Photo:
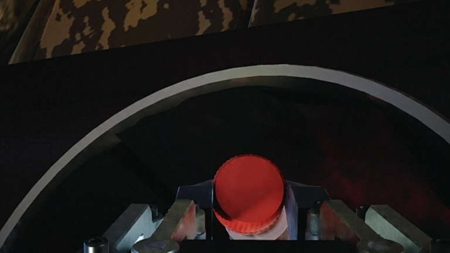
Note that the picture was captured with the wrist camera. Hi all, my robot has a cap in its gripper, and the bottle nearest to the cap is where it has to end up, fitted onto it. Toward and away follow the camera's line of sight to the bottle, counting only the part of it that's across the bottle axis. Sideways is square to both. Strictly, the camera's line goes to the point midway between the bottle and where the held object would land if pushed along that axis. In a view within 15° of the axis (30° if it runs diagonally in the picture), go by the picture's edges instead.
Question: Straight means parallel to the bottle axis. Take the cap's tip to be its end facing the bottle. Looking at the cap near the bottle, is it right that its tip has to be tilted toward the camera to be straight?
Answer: Yes
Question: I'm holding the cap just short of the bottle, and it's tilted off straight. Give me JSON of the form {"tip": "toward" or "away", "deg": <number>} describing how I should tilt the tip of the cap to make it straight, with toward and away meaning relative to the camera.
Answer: {"tip": "toward", "deg": 25.1}
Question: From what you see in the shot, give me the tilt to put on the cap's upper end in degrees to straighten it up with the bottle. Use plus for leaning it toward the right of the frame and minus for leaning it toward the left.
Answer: -11.1°
